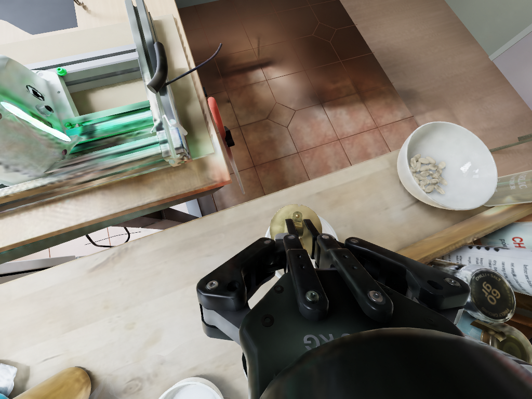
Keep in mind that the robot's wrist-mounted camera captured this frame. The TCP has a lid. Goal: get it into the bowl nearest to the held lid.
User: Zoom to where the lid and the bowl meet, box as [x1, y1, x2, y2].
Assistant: [200, 110, 400, 310]
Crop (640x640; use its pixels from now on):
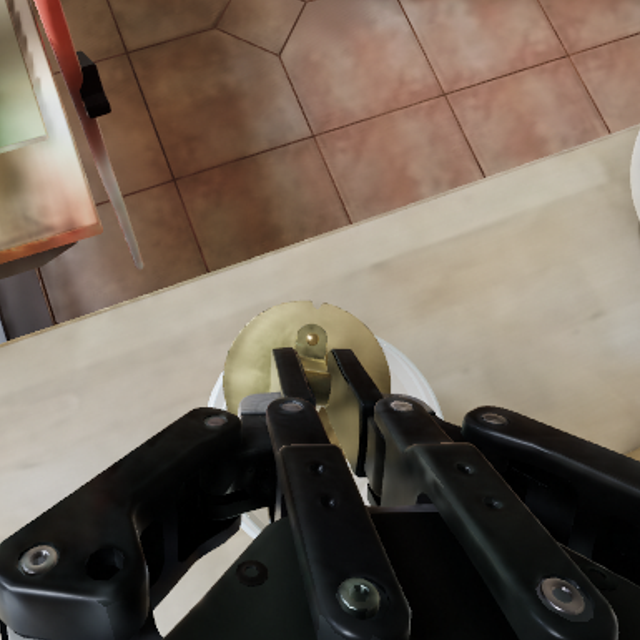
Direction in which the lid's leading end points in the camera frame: [0.10, 0.10, 0.99]
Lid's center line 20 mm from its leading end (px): (309, 387)
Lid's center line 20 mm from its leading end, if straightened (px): (318, 380)

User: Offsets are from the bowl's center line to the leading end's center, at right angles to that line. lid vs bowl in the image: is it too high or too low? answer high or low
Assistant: high
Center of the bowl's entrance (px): (333, 439)
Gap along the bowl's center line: 9.8 mm

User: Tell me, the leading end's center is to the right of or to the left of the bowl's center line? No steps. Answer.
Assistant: Left
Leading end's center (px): (305, 382)
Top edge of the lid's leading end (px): (302, 300)

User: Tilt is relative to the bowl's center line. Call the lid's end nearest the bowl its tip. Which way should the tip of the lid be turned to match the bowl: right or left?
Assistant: Left

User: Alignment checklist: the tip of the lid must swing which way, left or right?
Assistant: left
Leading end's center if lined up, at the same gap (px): (341, 441)

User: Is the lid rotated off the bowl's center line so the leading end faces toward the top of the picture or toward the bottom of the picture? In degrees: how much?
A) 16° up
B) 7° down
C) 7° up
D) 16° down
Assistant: C

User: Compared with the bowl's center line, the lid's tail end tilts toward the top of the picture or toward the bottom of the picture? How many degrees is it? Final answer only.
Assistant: 7° down
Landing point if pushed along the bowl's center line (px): (299, 383)
